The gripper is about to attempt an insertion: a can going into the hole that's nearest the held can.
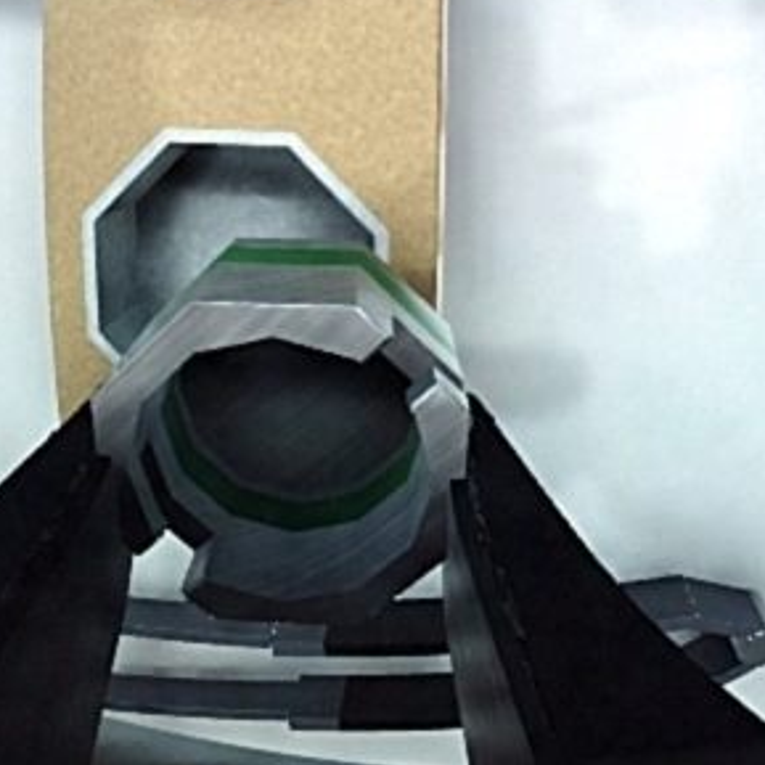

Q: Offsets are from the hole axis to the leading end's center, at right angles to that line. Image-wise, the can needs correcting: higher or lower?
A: Higher
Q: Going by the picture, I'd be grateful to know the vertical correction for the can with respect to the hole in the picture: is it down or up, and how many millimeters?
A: Up, 11.2 mm
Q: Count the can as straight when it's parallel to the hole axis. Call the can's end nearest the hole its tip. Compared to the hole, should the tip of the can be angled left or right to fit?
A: Right.
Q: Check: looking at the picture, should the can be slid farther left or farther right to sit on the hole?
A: Farther left
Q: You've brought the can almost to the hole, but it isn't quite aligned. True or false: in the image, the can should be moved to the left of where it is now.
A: True
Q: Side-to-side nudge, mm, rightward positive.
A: -11.9 mm
